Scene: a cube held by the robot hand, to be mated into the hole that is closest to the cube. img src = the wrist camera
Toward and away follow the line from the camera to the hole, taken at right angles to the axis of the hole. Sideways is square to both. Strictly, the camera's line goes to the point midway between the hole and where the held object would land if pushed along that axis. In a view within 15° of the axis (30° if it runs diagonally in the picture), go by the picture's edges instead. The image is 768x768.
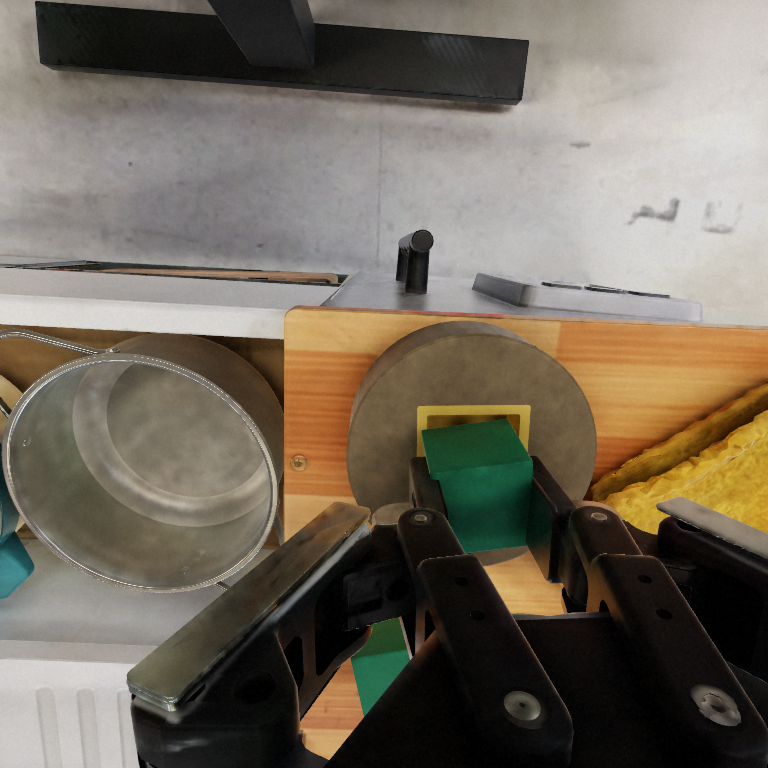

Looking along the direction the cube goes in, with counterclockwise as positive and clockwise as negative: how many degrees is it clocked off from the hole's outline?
7°

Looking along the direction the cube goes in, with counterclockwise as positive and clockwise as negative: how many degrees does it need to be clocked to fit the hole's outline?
-7°

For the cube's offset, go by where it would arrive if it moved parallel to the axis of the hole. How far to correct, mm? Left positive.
-1.9 mm

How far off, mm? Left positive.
1.9 mm

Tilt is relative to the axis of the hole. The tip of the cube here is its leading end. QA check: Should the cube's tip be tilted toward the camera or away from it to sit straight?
The tip should be tilted 5° away from the camera.

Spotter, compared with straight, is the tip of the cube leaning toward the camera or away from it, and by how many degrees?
Toward the camera, 5°

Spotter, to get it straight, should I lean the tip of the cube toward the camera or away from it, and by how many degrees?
Away from the camera, 5°
